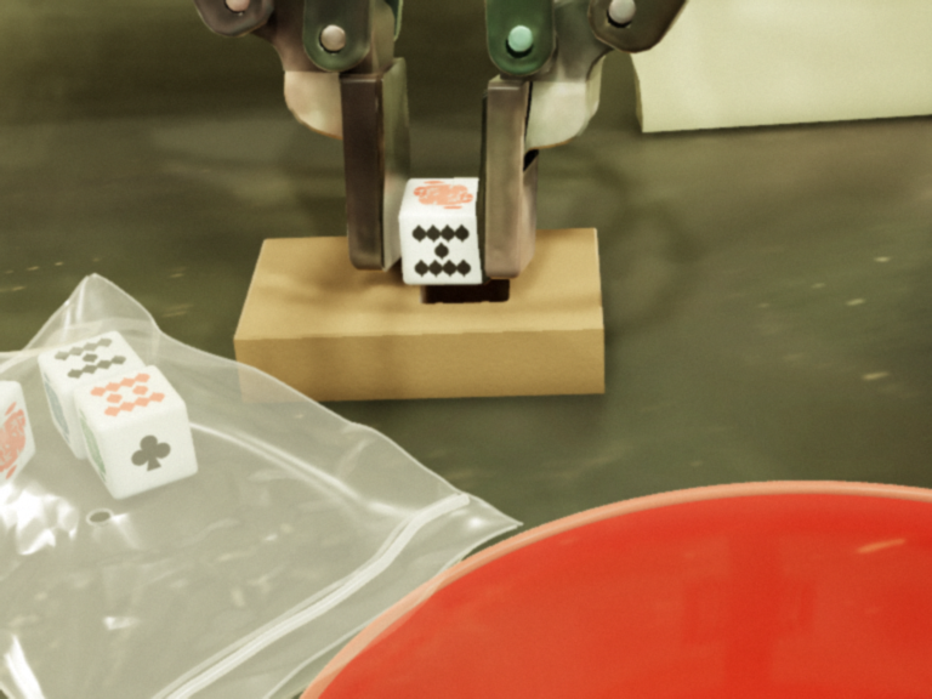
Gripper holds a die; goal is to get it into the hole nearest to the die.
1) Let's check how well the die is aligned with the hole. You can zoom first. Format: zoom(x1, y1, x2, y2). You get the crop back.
zoom(290, 150, 540, 400)
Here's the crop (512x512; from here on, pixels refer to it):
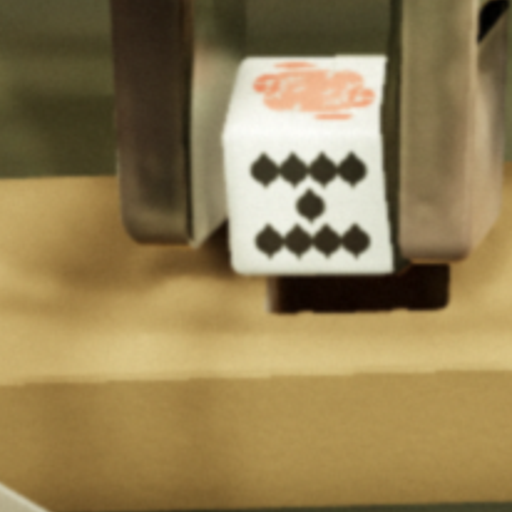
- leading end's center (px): (322, 237)
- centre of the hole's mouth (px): (359, 268)
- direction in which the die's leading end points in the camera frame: [0.06, 0.85, 0.53]
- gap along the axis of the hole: 0.8 mm
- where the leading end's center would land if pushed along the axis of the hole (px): (322, 245)
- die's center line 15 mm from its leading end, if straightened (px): (312, 96)
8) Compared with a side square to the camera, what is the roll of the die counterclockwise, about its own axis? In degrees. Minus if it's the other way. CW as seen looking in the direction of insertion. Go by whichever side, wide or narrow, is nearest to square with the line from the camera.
-7
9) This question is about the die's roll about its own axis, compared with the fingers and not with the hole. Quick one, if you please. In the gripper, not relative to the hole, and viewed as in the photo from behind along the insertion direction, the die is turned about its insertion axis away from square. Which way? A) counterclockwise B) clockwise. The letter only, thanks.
A
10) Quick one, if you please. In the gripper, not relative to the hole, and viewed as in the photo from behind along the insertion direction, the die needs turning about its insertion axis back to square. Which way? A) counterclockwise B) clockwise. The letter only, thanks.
B
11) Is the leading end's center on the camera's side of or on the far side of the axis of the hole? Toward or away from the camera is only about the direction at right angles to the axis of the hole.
far side
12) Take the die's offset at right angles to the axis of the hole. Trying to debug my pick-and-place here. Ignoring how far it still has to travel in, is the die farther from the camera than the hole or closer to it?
Farther
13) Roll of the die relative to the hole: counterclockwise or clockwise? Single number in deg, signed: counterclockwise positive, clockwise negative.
-3
